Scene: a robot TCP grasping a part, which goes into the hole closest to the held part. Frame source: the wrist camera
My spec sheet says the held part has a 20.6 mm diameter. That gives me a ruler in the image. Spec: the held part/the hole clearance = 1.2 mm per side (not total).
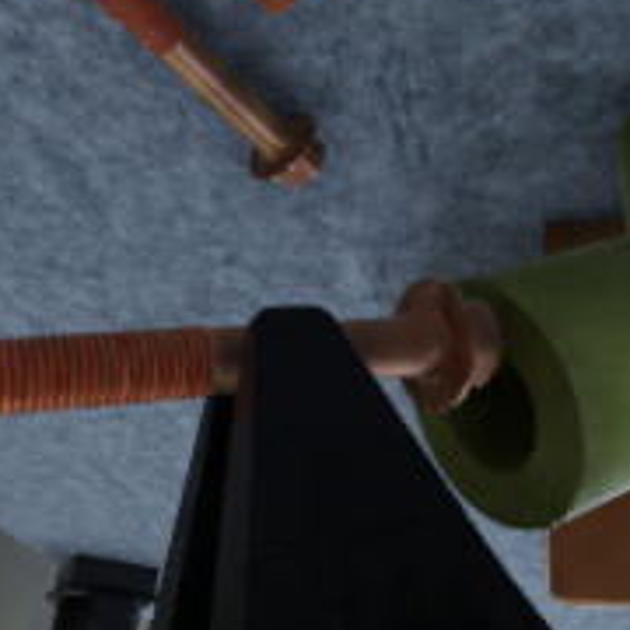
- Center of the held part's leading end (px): (475, 341)
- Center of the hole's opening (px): (486, 406)
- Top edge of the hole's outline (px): (462, 341)
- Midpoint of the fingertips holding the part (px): (264, 328)
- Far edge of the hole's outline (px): (448, 418)
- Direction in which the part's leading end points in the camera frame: [0.86, -0.03, 0.52]
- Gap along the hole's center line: 4.1 mm
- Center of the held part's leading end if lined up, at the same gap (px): (468, 413)
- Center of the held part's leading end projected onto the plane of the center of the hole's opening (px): (494, 334)

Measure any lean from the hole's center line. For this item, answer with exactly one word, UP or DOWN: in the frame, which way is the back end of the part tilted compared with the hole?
UP

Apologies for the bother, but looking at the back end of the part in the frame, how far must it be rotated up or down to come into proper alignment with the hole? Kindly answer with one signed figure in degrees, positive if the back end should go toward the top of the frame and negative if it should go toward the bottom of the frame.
-10°

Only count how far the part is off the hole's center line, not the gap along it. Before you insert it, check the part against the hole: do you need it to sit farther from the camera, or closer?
Farther

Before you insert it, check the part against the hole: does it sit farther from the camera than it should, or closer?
Closer

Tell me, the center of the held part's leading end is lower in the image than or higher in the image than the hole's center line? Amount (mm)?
Higher, 10.6 mm

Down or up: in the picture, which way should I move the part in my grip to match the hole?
down
